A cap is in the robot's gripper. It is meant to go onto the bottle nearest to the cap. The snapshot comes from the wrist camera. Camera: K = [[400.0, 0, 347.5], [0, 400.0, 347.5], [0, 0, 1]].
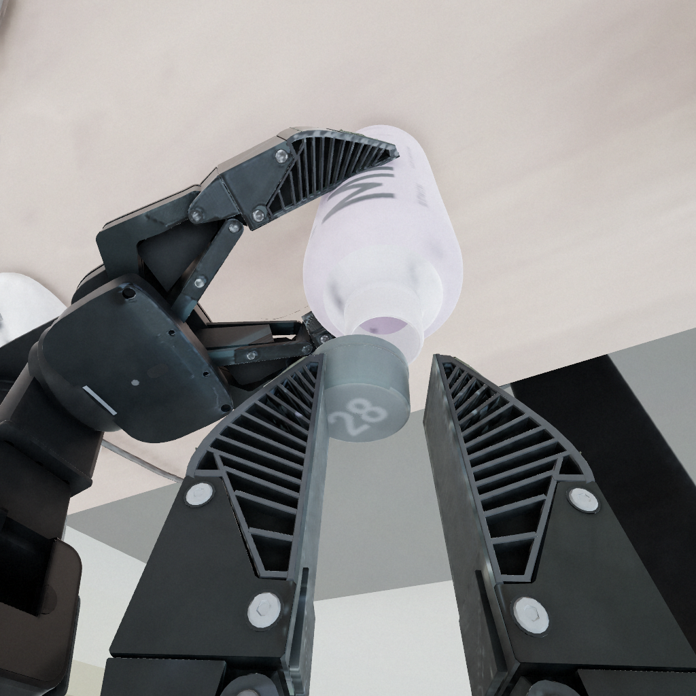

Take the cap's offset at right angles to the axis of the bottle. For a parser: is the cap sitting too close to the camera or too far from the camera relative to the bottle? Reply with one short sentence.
It is too far from the camera.

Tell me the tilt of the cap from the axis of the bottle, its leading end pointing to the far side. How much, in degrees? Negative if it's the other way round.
-5

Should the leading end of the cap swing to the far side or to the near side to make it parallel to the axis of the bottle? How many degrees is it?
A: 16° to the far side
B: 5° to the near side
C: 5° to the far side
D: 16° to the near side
C

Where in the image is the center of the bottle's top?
(383, 344)

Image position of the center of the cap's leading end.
(358, 369)

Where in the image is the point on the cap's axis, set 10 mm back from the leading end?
(357, 395)

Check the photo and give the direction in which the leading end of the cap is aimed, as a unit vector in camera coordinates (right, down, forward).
[0.03, -0.71, 0.71]

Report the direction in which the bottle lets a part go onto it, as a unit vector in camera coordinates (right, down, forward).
[0.05, -0.64, 0.76]

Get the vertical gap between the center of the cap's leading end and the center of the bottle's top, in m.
0.0076 m

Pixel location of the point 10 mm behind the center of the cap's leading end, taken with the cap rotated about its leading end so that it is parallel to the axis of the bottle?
(356, 393)

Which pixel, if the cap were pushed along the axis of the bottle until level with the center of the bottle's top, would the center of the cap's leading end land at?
(358, 353)

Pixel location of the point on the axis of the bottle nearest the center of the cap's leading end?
(384, 361)
